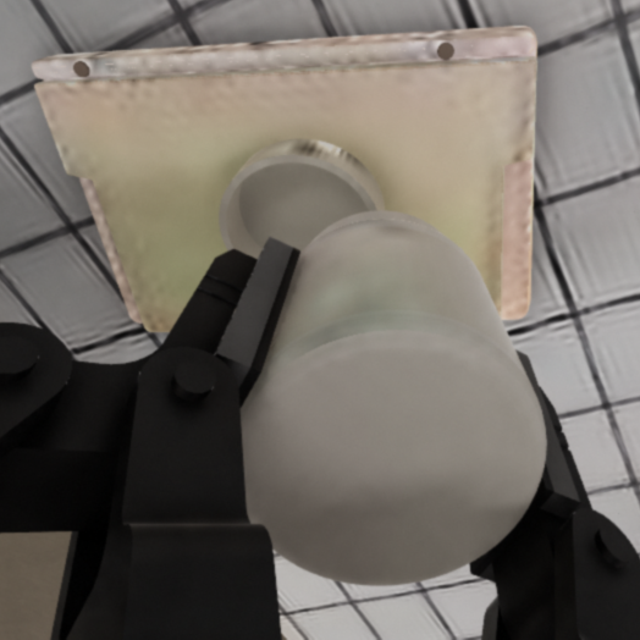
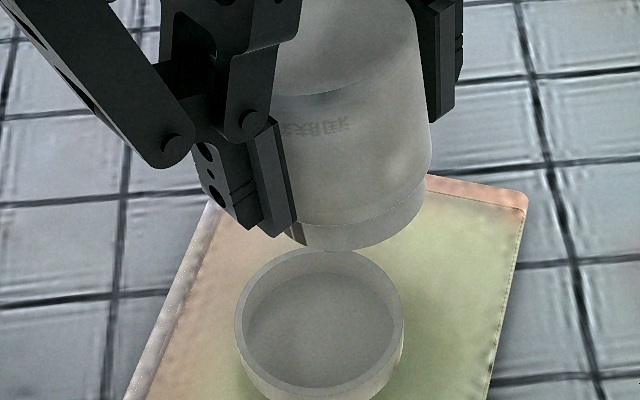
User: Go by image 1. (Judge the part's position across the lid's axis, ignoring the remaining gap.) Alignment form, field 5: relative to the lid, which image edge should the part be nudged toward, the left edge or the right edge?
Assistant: Left edge
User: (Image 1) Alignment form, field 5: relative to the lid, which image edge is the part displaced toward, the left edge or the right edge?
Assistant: Right edge
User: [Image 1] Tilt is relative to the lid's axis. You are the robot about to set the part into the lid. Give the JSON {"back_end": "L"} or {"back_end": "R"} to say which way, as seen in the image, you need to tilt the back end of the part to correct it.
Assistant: {"back_end": "L"}
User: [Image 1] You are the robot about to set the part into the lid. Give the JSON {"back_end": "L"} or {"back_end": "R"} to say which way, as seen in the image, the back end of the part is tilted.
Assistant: {"back_end": "R"}
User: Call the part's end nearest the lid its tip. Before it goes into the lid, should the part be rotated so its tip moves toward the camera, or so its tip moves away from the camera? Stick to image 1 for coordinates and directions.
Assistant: It should be rotated so its tip moves toward the camera.
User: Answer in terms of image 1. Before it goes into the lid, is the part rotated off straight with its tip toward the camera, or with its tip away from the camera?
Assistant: It's rotated with its tip away from the camera.
